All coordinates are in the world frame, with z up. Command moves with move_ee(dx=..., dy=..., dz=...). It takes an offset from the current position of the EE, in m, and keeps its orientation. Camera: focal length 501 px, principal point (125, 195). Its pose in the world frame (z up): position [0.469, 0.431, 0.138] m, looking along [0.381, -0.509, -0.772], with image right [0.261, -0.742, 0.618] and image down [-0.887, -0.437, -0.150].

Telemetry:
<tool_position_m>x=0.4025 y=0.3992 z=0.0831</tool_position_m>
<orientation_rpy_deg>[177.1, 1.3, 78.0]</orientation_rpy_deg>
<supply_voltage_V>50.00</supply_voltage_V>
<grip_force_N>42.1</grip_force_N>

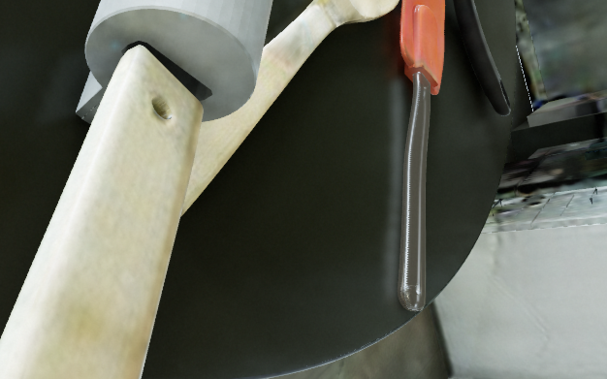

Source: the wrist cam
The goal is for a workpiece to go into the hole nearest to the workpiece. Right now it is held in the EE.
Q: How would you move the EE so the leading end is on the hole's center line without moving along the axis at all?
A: move_ee(dx=0.0000, dy=-0.0024, dz=-0.0032)
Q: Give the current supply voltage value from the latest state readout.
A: 50.00 V
